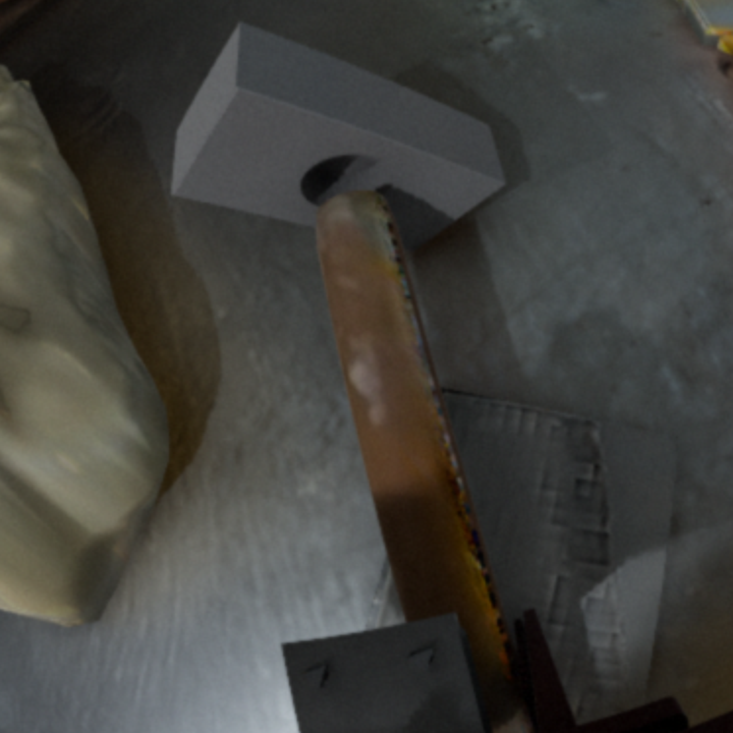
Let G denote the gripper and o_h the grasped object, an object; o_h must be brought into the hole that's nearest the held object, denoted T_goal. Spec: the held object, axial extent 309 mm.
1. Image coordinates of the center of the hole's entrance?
[347, 184]

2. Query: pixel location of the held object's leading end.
[350, 206]

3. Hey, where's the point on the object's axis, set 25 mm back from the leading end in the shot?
[366, 270]

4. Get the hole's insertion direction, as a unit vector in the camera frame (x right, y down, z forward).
[-0.16, -0.91, 0.39]

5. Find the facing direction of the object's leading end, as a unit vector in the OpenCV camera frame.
[-0.26, -0.90, 0.34]

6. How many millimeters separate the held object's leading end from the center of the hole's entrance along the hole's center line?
7 mm

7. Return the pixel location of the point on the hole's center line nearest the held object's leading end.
[349, 200]

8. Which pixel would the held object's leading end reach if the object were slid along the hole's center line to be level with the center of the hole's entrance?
[348, 189]

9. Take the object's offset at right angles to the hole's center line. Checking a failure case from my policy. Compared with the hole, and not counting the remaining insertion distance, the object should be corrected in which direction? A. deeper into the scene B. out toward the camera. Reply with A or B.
B

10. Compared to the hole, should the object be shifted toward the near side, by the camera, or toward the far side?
Toward the near side, 4 mm.

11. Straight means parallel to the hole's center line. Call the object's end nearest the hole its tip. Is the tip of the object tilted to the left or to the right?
The tip is tilted to the left.

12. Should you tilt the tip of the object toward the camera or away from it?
away
